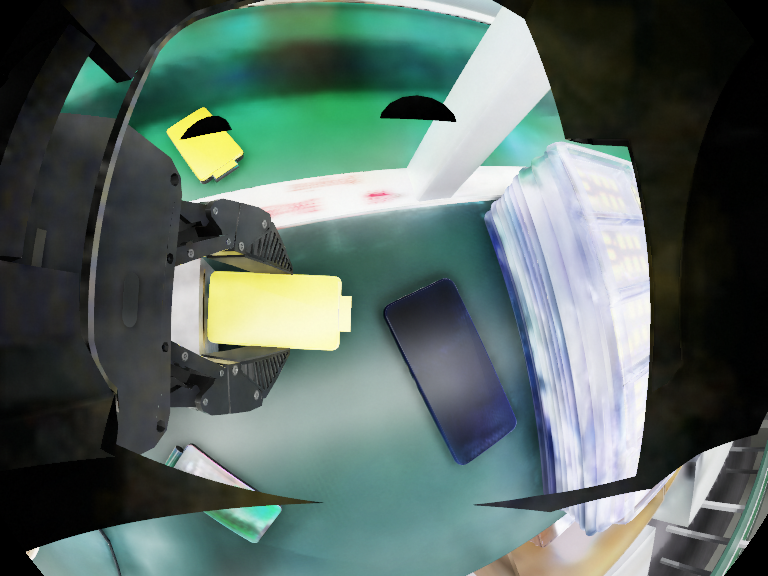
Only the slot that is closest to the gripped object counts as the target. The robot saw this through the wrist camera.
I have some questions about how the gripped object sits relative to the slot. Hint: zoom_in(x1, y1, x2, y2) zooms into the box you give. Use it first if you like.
zoom_in(160, 160, 420, 420)
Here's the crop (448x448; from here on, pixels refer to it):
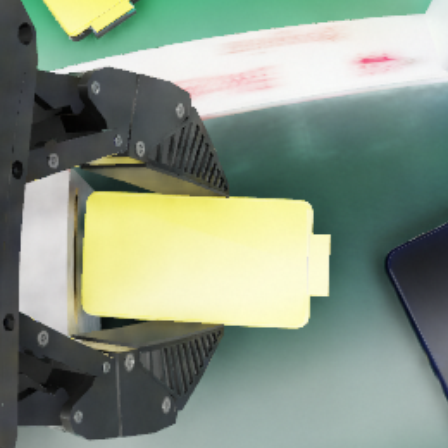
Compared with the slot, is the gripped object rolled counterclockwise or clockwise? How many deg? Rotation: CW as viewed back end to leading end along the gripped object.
Counterclockwise, 9°
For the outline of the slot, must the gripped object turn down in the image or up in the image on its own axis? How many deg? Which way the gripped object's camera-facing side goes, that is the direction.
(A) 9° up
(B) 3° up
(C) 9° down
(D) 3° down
A
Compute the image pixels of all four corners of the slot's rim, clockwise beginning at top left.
(75,193), (77,195), (77,315), (74,315)
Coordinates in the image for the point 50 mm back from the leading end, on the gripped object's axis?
(197,259)
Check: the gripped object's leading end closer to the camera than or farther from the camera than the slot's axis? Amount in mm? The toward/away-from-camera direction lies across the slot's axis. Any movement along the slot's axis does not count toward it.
Can't tell exactly from this view: somewhere between 11 mm closer and 1 mm closer. I'd look again from closer, or from another side.
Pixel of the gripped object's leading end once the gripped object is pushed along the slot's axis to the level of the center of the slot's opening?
(72,252)
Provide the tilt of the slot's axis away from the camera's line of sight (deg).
71°
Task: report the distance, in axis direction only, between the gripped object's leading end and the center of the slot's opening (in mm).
5 mm
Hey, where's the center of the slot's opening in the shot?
(74,253)
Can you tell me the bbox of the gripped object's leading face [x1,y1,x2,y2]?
[80, 195, 87, 310]
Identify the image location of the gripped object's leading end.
(83,252)
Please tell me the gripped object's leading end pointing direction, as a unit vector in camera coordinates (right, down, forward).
[-0.99, -0.05, -0.15]
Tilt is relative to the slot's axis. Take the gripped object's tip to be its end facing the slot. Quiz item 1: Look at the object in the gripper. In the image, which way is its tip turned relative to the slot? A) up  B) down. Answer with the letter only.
A
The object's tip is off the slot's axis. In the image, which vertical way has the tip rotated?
Up
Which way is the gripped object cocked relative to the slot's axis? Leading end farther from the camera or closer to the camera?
Farther
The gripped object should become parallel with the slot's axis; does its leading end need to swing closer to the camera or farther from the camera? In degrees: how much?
Closer, 6°
